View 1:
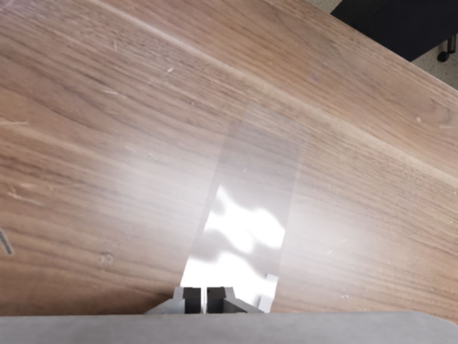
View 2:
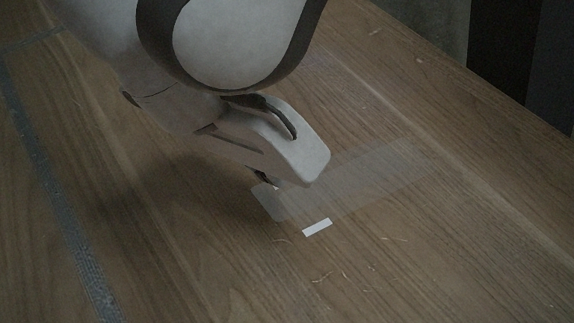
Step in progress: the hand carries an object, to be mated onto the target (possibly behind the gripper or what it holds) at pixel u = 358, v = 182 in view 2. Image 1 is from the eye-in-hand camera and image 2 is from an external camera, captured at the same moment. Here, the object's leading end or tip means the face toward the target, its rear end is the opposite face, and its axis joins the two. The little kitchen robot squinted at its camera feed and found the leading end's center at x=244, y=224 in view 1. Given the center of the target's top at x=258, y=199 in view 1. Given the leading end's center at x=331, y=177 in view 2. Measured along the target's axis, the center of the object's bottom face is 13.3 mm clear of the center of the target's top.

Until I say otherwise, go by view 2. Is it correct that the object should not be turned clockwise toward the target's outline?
No
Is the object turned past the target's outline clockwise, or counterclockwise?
counterclockwise
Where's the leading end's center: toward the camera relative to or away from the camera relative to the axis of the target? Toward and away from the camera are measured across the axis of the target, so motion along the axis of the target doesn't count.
Toward
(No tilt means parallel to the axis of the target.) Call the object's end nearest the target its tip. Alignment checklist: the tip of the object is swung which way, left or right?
left
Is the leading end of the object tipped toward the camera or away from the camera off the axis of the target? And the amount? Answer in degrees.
Toward, 7 degrees
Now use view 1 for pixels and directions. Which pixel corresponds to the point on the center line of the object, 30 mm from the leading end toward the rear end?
x=261, y=214
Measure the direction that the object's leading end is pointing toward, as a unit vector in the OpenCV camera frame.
[-0.30, 0.35, 0.89]
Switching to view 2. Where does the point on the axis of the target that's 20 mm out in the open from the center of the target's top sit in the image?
x=357, y=168
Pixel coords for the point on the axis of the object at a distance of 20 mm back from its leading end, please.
x=330, y=161
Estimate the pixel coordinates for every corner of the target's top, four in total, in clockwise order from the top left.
x=276, y=194, x=404, y=134, x=441, y=170, x=306, y=237
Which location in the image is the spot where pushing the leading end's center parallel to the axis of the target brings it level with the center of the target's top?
x=332, y=187
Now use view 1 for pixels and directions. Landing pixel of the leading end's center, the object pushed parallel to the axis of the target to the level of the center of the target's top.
x=237, y=226
